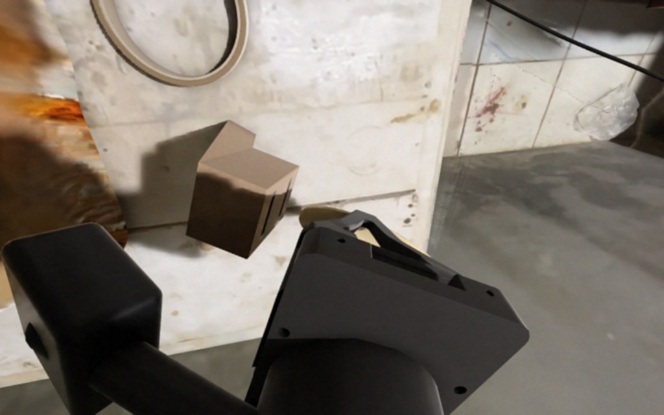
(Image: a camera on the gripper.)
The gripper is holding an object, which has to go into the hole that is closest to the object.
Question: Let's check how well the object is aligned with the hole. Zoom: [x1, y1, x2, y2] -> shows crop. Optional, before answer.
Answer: [250, 150, 350, 250]
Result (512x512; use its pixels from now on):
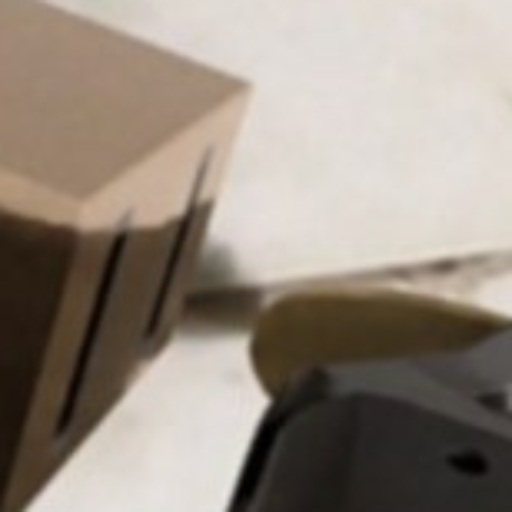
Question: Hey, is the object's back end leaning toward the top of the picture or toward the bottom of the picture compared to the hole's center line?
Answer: Down
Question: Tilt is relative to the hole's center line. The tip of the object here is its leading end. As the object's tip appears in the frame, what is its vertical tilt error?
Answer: Tip tilted up
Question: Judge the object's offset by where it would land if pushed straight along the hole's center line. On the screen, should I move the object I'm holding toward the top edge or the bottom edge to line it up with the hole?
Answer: bottom
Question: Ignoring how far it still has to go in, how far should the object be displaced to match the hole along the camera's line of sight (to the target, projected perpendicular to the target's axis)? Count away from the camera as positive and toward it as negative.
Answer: -5 mm
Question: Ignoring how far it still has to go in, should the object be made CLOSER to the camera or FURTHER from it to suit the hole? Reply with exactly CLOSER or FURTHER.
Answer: CLOSER
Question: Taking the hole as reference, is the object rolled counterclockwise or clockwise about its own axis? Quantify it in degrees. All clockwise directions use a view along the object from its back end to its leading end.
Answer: Counterclockwise, 1 deg
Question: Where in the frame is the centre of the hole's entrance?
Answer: [89, 337]
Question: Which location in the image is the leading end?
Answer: [256, 327]
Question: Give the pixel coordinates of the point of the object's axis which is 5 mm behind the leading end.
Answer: [290, 342]
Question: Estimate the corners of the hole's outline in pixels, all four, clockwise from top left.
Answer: [113, 238], [128, 226], [67, 427], [51, 444]
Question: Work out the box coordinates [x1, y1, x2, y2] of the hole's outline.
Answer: [51, 226, 128, 444]
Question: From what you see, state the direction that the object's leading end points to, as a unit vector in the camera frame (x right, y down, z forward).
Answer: [-0.91, -0.41, 0.05]
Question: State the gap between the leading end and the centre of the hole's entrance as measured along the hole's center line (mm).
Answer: 18 mm
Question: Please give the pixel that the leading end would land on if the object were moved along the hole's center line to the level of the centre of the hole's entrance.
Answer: [125, 275]
